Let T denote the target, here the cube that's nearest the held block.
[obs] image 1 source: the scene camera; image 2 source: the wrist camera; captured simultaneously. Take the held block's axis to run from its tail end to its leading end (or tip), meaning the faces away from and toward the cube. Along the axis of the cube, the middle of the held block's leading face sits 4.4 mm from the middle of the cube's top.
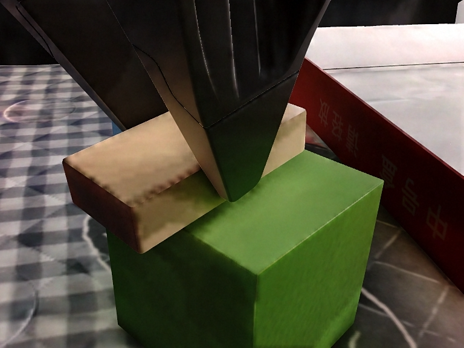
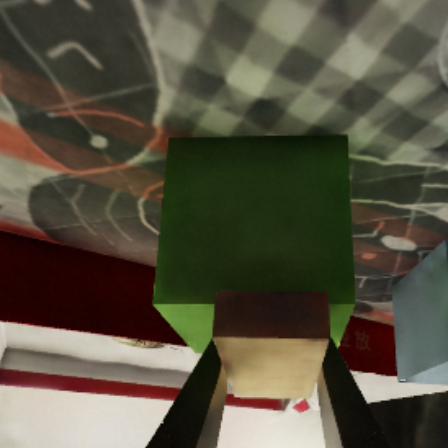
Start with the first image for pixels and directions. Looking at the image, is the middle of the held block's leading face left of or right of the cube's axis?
left
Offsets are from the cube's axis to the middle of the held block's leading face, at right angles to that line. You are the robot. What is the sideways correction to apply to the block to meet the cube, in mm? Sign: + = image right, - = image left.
+14 mm
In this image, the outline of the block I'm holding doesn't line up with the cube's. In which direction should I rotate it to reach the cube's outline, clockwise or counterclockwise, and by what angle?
Counterclockwise, 1.7°.
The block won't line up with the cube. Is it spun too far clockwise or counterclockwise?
It's spun 1.7° too far clockwise.
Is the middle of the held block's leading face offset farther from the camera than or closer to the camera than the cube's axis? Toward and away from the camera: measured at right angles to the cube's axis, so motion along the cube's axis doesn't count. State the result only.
closer
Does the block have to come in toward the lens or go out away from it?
out
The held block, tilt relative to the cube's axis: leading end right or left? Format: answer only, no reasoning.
right
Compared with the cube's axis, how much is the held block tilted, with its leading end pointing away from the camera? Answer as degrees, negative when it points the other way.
+3.9
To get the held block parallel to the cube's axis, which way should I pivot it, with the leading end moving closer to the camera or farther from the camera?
closer
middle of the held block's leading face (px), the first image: (196, 175)
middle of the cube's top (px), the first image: (243, 177)
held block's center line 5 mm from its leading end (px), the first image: (195, 160)
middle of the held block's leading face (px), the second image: (272, 334)
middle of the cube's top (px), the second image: (260, 334)
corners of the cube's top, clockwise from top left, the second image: (150, 304), (357, 304), (335, 355), (194, 354)
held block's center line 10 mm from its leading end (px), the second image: (272, 363)
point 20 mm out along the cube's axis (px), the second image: (258, 389)
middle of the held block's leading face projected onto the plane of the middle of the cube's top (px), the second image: (273, 321)
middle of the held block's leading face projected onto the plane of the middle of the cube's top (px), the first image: (196, 188)
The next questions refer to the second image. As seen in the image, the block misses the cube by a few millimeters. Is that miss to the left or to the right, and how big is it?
To the right, 4 mm
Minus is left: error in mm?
4 mm
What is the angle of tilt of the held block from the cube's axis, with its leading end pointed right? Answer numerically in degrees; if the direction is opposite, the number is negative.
+0.2
